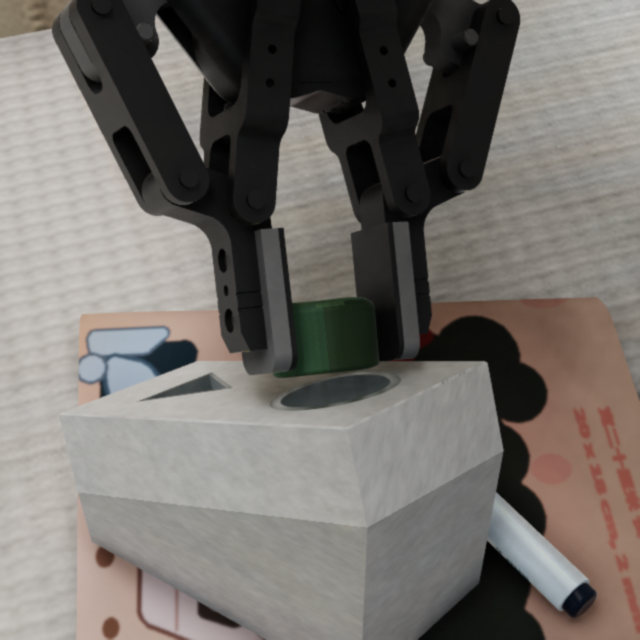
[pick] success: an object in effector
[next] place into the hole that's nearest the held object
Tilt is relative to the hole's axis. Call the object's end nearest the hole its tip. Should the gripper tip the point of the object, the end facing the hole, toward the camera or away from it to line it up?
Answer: Away from it
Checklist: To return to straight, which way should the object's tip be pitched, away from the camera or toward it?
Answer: The tip should be pitched 11° away from the camera.
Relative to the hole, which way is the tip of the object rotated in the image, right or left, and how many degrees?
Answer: Left, 6 degrees
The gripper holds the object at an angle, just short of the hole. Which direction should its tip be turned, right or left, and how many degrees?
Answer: Right, 6 degrees
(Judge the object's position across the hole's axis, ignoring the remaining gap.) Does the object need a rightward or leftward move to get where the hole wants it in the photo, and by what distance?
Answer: Rightward, 1 mm
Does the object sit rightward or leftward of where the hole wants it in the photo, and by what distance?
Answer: Leftward, 1 mm
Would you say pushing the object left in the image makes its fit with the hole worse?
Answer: Yes
